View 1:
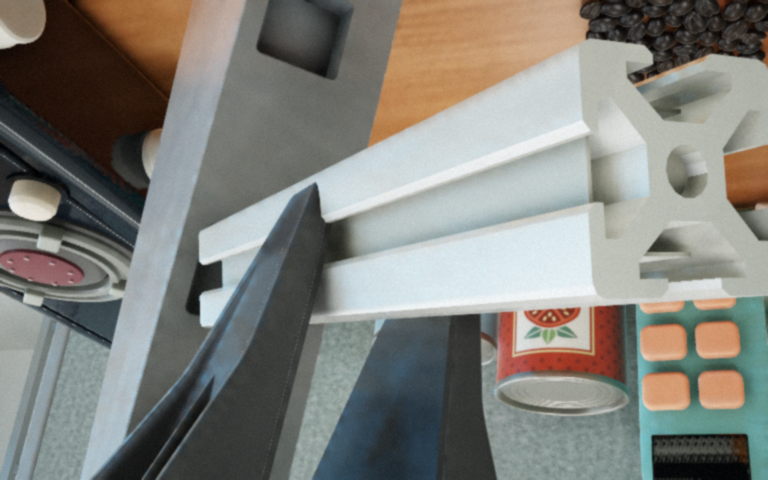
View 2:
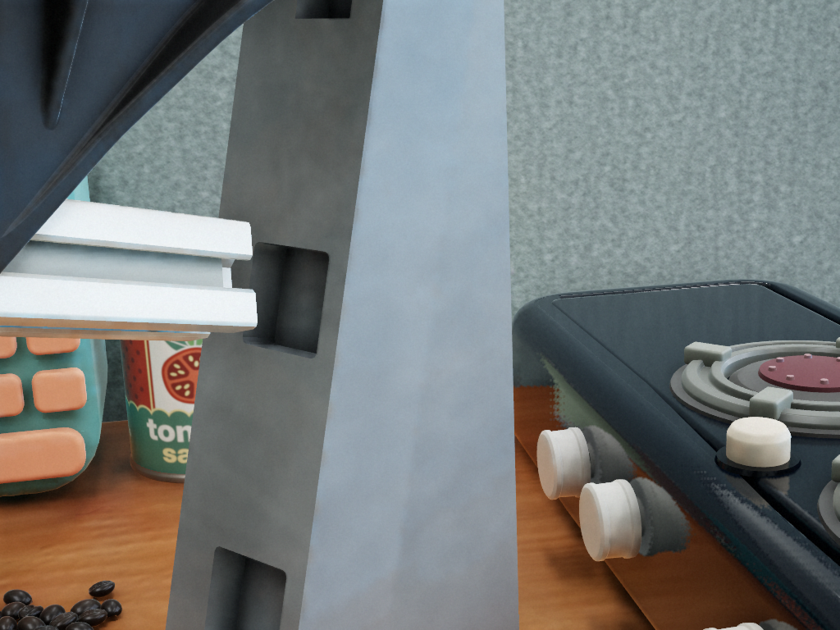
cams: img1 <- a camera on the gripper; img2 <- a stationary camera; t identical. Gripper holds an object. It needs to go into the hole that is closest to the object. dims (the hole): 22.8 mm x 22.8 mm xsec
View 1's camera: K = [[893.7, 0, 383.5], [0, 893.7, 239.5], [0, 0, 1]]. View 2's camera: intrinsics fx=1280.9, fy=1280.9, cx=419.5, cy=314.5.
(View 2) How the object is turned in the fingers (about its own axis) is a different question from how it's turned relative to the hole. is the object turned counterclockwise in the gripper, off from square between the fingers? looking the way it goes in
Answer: yes
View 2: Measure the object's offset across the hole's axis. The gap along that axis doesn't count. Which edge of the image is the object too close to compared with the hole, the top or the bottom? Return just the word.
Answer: top
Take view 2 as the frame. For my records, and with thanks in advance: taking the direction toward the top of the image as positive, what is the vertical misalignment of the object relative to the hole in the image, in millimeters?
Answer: +2 mm
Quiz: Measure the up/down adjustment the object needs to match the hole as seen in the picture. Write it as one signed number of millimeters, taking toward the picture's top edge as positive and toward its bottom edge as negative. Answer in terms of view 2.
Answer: -2 mm
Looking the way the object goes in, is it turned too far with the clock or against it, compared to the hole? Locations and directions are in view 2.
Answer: Against it
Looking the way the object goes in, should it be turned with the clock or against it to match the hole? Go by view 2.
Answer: With it
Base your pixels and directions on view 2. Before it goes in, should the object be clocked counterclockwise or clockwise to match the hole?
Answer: clockwise
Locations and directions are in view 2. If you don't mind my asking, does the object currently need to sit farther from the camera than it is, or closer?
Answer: farther
